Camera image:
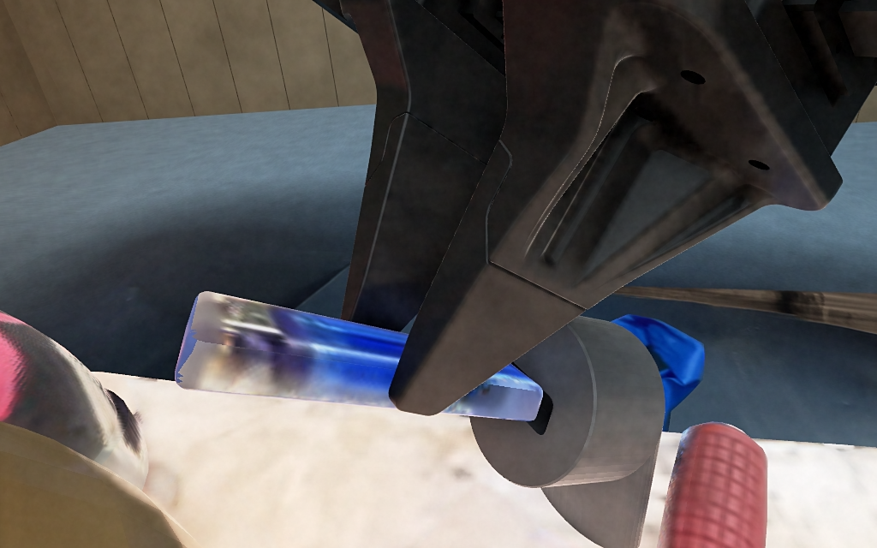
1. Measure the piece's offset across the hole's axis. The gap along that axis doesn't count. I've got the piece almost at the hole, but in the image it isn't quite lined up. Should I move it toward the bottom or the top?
bottom

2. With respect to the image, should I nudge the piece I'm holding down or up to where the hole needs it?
down

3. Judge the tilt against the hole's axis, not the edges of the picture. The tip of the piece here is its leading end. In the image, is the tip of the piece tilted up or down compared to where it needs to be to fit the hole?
down

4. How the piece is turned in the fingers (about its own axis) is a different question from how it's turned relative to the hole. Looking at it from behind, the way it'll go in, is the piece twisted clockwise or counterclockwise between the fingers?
counterclockwise

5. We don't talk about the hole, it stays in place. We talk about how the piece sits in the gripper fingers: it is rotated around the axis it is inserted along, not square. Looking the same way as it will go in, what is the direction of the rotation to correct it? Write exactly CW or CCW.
CW

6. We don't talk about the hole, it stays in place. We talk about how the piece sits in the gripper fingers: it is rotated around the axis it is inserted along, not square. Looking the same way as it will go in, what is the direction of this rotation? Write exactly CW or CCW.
CCW

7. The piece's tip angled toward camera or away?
away

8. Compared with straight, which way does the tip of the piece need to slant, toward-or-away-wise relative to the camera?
Toward the camera

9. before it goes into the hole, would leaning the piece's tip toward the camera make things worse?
no

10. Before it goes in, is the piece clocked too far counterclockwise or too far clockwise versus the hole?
counterclockwise

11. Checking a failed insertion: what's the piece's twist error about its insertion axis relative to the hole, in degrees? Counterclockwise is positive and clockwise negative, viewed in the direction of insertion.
4.4°

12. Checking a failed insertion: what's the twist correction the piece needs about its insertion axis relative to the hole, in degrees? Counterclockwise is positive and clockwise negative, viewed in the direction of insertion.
-4.4°
